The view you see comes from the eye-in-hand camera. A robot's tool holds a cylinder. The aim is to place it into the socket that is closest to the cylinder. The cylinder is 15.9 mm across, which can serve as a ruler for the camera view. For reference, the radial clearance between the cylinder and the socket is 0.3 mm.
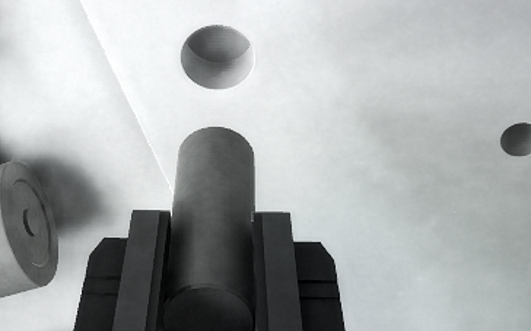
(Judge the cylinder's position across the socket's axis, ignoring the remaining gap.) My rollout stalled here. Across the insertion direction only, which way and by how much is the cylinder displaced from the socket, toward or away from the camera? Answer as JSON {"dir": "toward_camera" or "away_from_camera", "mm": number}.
{"dir": "away_from_camera", "mm": 7.3}

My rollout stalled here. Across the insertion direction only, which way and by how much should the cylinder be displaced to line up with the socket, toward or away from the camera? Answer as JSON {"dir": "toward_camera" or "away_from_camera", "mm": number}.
{"dir": "toward_camera", "mm": 7.3}

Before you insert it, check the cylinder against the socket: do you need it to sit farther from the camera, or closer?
Closer

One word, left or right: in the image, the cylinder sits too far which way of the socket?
right

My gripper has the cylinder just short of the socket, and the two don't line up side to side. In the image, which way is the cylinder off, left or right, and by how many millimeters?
Right, 0.8 mm

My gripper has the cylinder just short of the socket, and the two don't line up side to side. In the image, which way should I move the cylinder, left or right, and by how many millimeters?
Left, 0.8 mm
